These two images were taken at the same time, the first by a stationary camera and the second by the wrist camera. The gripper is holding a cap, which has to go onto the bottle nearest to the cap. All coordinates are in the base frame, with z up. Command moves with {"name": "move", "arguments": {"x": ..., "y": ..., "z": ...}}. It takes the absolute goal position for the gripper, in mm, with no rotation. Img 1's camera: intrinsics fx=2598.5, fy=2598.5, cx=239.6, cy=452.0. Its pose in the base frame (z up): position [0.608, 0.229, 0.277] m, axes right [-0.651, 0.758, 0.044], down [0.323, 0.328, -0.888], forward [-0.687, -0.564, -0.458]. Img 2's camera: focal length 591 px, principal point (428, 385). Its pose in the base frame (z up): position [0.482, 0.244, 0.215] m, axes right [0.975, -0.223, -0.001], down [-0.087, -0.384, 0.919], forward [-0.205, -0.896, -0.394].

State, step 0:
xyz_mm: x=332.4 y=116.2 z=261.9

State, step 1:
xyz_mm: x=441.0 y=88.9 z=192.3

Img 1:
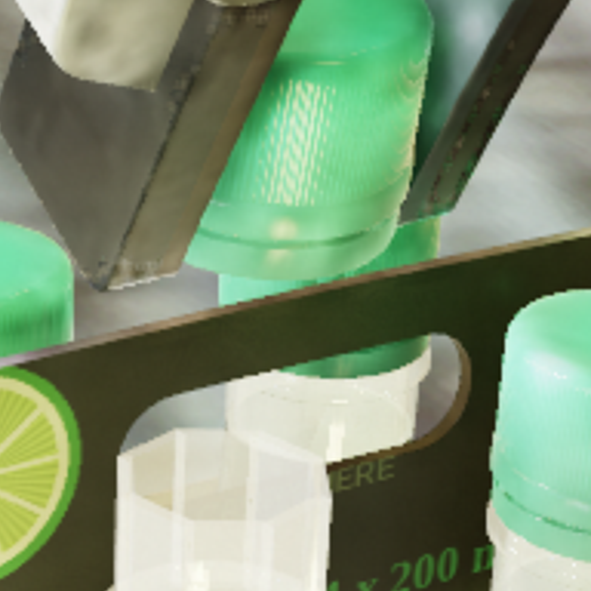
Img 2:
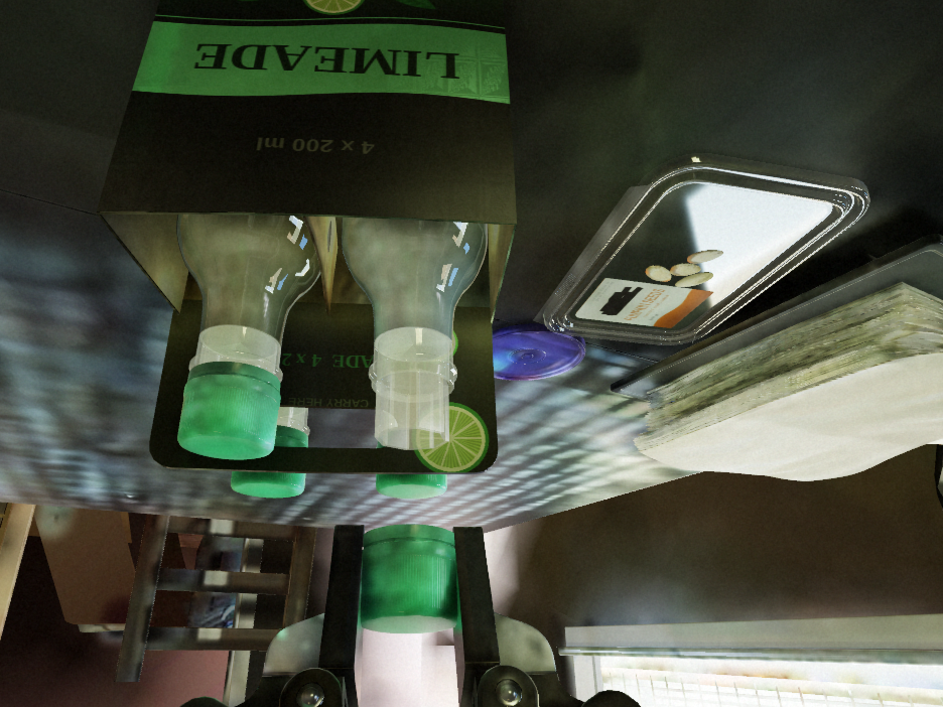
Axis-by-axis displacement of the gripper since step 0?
x=108.6 y=-27.3 z=-69.6
